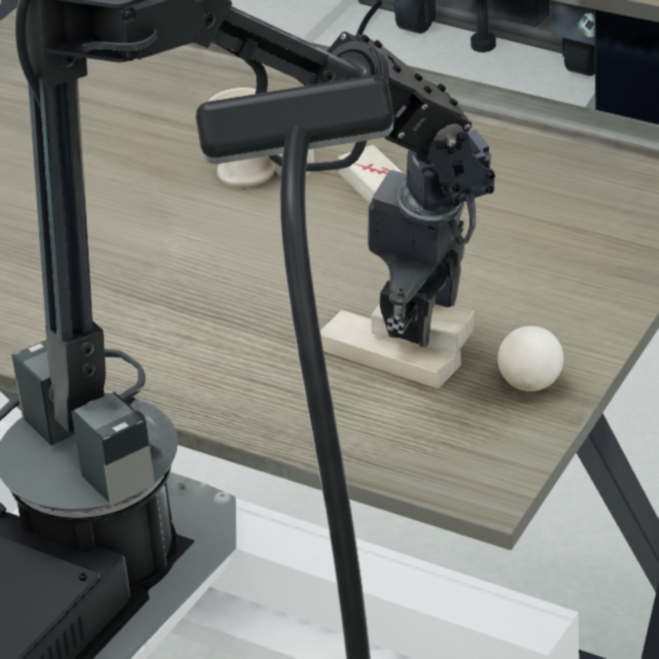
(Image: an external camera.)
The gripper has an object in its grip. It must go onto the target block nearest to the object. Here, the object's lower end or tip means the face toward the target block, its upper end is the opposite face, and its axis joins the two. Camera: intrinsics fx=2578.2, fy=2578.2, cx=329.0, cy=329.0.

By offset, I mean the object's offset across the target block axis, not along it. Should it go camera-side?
Yes.

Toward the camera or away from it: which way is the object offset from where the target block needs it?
Away

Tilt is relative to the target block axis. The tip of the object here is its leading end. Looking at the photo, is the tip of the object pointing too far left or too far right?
It's pointing too far left.

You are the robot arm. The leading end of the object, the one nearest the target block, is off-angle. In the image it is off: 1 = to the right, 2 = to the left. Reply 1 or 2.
2

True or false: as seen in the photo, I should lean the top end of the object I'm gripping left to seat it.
True

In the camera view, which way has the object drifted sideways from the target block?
To the right

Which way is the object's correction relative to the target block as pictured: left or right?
Left

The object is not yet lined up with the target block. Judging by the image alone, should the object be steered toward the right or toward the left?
Toward the left

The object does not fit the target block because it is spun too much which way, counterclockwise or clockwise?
counterclockwise

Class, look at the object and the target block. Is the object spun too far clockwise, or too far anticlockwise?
anticlockwise

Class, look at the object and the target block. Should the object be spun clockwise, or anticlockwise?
clockwise
